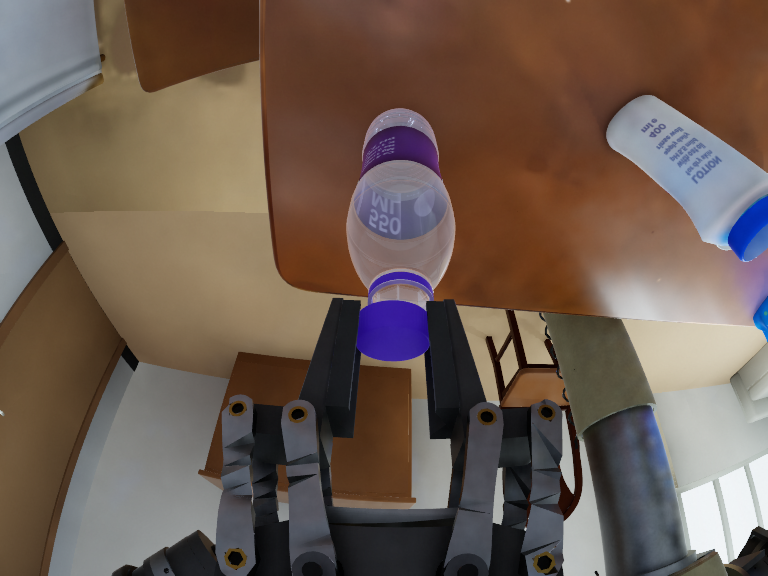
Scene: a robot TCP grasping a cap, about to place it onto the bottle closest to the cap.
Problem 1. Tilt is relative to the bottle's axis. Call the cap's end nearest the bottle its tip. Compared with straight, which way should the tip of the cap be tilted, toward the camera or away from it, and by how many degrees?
Away from the camera, 6°
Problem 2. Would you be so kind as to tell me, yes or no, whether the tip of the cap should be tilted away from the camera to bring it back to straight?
Yes
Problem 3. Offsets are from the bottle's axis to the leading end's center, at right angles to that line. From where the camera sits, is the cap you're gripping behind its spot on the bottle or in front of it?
In front
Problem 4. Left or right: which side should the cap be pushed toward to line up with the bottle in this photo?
right
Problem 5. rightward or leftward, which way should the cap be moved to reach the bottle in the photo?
rightward
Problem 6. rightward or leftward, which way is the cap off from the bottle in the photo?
leftward
